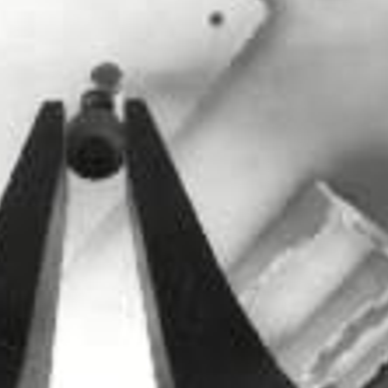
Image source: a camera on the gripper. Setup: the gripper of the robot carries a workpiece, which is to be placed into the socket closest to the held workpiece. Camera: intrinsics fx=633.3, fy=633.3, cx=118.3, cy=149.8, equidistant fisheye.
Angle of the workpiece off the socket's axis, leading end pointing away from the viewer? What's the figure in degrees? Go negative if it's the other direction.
-2
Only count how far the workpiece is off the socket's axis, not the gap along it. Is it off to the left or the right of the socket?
left
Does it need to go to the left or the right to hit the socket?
right
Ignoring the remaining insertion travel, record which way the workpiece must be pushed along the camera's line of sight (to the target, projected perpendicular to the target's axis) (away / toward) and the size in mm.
Toward, 1.7 mm
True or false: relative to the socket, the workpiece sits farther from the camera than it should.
True
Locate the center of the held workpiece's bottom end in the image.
(97, 102)
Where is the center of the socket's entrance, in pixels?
(107, 80)
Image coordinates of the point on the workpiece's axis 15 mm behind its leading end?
(96, 126)
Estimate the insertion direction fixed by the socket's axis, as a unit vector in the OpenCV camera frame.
[-0.05, -0.37, 0.93]
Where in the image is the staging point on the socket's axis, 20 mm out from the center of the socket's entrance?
(109, 104)
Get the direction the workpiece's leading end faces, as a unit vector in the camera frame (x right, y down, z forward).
[-0.02, -0.41, 0.91]
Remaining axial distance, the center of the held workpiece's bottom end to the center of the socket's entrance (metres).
Hard to tell from this far: about 0.0000 to 0.0160 m. A closer look would settle it.
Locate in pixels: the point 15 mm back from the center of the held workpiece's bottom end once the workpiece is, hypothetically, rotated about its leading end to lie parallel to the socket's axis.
(98, 124)
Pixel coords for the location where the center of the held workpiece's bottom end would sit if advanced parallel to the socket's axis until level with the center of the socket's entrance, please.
(96, 87)
